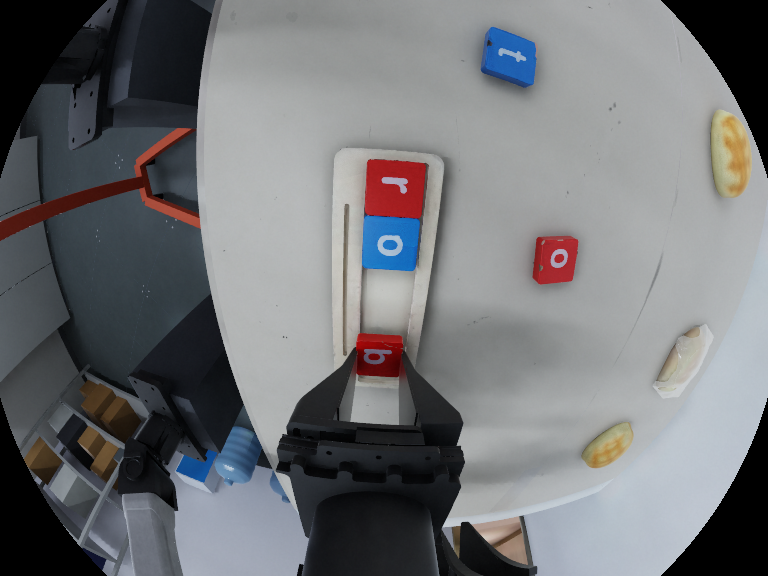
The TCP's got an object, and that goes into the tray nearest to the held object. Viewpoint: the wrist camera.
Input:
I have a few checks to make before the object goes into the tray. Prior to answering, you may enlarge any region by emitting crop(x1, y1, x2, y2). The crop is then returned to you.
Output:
crop(260, 220, 530, 490)
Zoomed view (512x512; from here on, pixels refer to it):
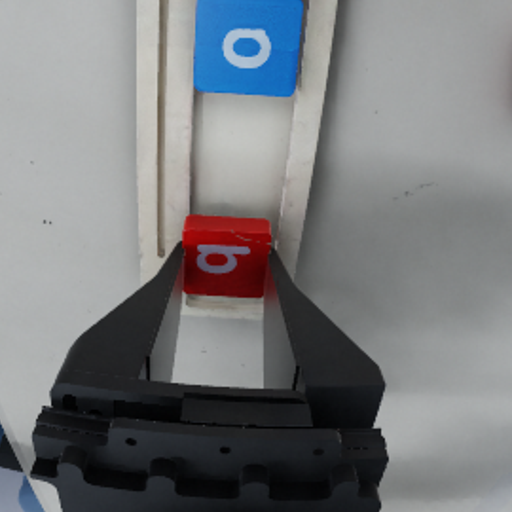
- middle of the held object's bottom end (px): (225, 250)
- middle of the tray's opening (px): (235, 211)
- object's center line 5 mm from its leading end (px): (225, 258)
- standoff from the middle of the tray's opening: 2.1 mm
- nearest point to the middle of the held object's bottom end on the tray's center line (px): (235, 214)
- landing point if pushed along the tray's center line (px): (226, 247)
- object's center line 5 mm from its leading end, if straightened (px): (225, 258)
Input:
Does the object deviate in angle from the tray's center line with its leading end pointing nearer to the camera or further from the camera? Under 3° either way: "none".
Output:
none
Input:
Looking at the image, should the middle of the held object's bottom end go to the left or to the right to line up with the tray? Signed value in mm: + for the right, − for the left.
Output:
+2.7
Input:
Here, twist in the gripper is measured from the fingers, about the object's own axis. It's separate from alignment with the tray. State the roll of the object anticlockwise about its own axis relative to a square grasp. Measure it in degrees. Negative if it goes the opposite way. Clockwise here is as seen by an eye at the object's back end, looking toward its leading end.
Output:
+1
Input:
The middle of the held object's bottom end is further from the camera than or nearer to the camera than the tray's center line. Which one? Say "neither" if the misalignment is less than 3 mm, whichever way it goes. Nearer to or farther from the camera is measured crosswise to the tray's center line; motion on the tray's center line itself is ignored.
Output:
further
